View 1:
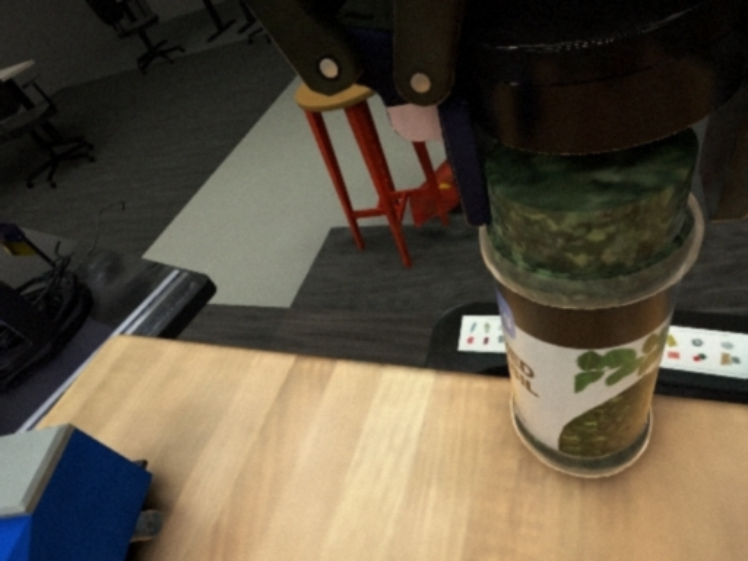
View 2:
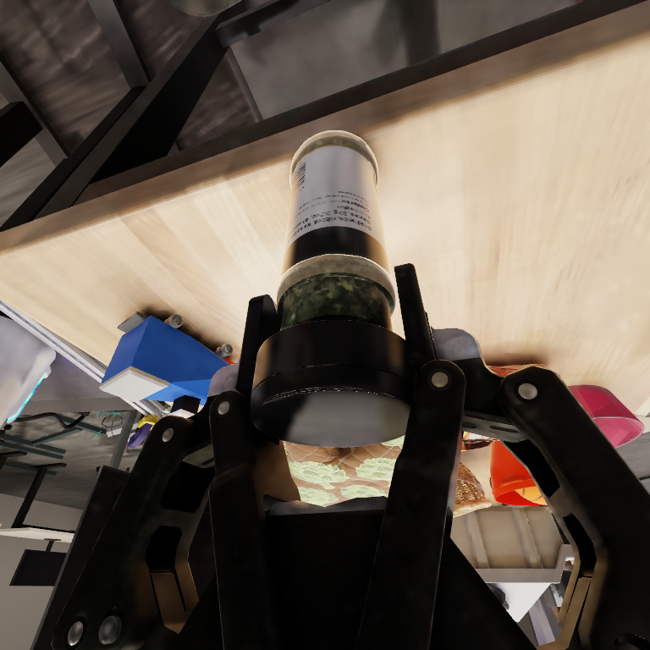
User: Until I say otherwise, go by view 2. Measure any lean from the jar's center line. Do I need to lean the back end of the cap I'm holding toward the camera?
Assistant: Yes.

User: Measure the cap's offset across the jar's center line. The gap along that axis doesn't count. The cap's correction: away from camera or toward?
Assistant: Away from the camera.

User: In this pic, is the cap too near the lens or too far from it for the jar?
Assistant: Too near

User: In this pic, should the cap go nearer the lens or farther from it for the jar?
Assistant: Farther
